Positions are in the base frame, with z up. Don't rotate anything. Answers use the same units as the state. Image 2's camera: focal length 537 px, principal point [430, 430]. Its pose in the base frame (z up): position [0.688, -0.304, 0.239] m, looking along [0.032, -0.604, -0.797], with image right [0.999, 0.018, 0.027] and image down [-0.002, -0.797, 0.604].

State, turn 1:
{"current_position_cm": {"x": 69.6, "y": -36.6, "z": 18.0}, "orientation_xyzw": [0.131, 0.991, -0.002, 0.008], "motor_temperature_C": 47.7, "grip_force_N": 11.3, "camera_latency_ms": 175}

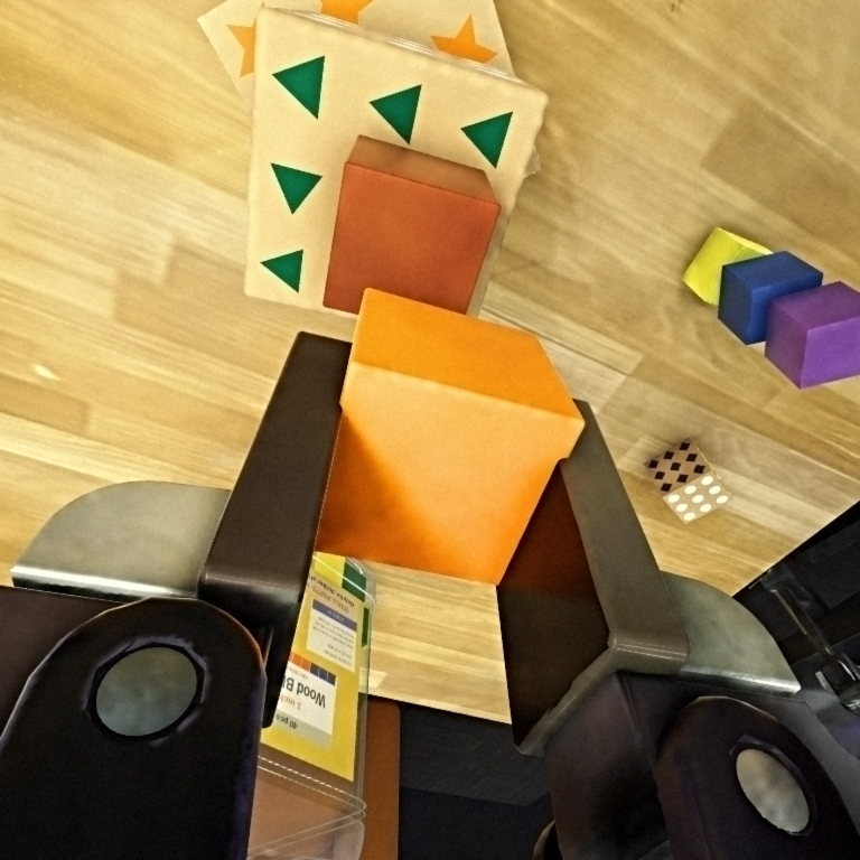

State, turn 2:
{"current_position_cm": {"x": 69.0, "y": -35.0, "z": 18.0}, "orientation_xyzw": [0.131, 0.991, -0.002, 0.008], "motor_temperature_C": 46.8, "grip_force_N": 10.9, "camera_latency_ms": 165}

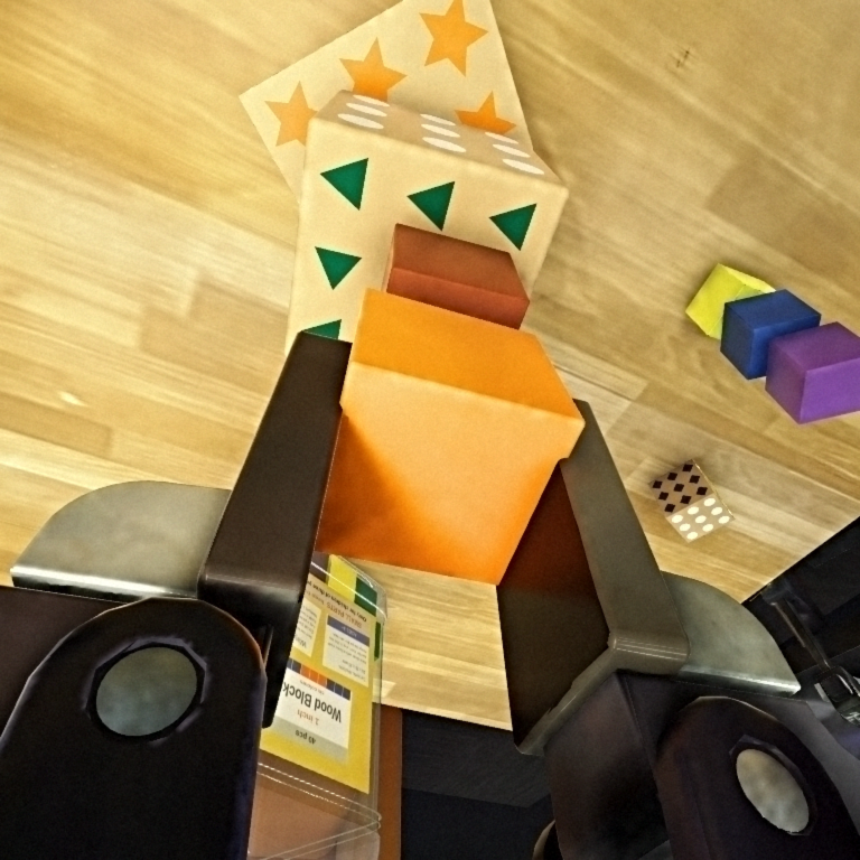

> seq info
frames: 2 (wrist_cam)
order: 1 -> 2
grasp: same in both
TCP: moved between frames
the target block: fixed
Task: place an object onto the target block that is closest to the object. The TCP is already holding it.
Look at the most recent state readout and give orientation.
[0.131, 0.991, -0.002, 0.008]
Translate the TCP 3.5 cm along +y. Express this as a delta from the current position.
{"x": 0.0, "y": 3.5, "z": 0.0}
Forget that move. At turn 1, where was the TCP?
{"x": 69.6, "y": -36.6, "z": 18.0}
